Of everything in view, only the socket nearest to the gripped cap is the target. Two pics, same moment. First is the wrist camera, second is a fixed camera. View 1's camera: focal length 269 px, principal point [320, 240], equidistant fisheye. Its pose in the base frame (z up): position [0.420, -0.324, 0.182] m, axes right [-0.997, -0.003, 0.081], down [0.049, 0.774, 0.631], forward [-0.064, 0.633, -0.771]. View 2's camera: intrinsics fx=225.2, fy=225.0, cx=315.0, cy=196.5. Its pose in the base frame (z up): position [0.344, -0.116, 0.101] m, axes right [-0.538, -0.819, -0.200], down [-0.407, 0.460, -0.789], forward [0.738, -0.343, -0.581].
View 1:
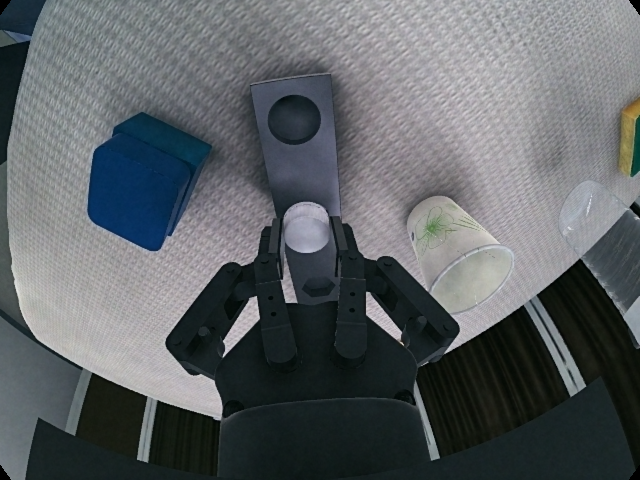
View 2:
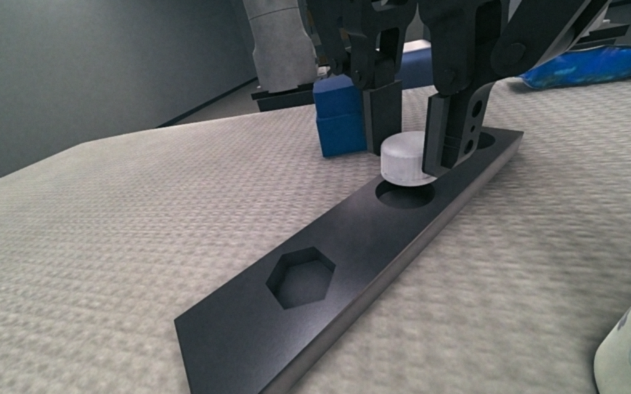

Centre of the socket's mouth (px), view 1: [308, 220]
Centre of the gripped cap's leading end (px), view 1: [306, 220]
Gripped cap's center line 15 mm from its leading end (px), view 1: [306, 233]
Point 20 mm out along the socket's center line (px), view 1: [310, 237]
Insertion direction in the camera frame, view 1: [-0.08, -0.63, 0.77]
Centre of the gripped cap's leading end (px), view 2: [409, 170]
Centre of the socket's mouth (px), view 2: [404, 190]
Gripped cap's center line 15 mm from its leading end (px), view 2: [410, 147]
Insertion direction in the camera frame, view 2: [0.20, 0.79, 0.58]
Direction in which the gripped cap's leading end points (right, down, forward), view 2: [0.21, 0.79, 0.57]
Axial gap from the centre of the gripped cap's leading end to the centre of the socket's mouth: 9.5 mm
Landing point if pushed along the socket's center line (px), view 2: [409, 184]
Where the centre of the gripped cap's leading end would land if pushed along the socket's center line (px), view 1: [305, 213]

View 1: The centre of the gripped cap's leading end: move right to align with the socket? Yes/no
Yes

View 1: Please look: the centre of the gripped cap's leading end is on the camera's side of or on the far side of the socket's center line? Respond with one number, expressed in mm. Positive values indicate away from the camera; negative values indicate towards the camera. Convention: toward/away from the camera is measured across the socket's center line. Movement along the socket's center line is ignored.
-7.1

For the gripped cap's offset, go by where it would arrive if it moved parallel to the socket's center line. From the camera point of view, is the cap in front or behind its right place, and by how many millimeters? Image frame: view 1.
In front, 7.1 mm

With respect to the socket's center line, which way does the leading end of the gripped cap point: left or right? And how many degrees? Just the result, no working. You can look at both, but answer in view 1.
Right, 1°

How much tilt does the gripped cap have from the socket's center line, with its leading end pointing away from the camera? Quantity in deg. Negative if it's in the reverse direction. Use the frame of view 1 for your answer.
0
